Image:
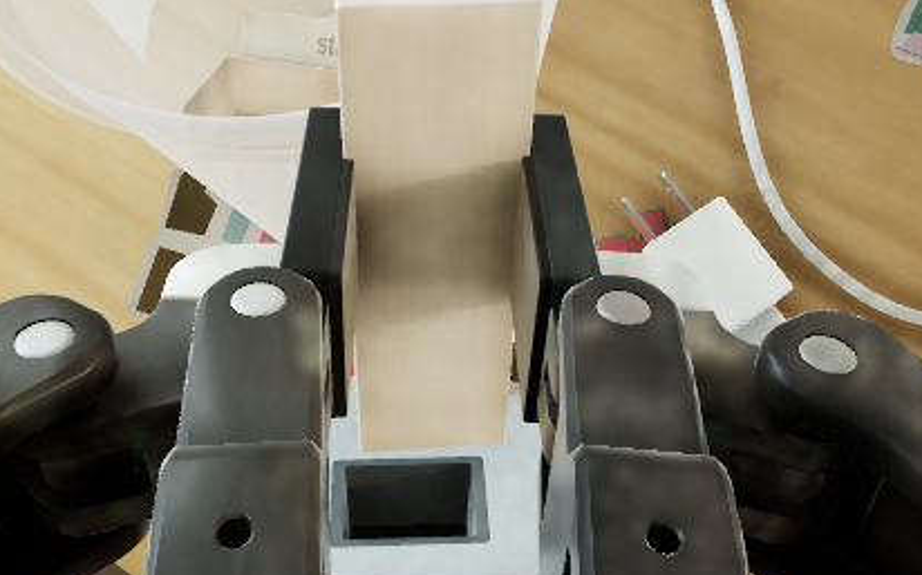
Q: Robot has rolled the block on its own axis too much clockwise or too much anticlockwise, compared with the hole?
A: anticlockwise
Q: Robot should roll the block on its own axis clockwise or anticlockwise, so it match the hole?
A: clockwise
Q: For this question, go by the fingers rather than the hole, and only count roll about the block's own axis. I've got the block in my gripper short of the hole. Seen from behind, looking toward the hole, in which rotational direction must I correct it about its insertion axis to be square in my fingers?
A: Clockwise
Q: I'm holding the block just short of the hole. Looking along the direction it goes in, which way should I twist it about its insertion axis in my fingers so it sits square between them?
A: Clockwise
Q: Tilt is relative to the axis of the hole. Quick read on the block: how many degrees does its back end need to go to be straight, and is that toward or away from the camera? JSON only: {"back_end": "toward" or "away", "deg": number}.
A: {"back_end": "toward", "deg": 7}
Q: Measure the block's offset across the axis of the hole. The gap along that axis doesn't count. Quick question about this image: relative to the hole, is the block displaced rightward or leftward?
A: It's displaced rightward.
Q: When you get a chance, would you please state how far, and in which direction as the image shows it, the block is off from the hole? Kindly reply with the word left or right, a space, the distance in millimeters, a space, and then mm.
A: right 3.2 mm
